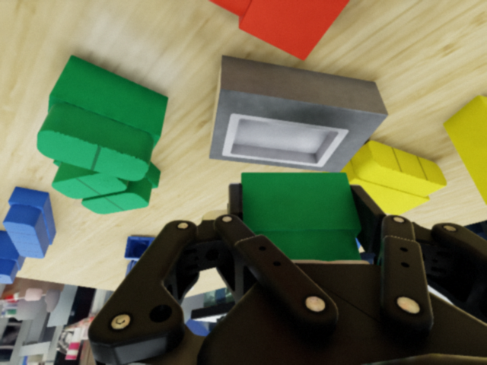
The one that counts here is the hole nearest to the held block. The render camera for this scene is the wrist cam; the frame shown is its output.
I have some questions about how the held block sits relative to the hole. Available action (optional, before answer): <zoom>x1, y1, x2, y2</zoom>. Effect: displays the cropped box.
<zoom>170, 90, 410, 330</zoom>
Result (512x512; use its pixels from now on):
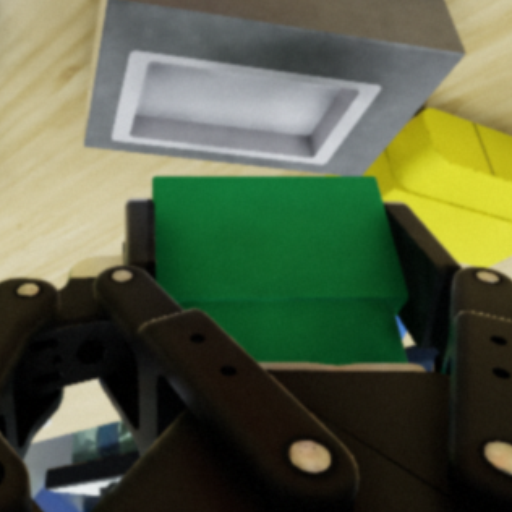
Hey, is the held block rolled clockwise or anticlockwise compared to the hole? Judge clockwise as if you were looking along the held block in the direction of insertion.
Anticlockwise
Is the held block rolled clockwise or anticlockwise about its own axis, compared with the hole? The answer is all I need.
Anticlockwise
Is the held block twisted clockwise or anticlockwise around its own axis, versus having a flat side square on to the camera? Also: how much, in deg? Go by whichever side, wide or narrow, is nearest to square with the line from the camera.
12.8° clockwise
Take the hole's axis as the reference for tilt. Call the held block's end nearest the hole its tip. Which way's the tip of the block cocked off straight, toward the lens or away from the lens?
Away
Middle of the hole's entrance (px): [239, 114]
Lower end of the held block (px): [256, 208]
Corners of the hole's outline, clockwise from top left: [148, 60], [361, 90], [313, 158], [129, 136]
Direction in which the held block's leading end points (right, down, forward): [-0.01, -0.80, 0.60]
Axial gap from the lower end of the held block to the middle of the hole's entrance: 35.7 mm
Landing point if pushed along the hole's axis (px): [246, 116]
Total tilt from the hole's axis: 3.8°
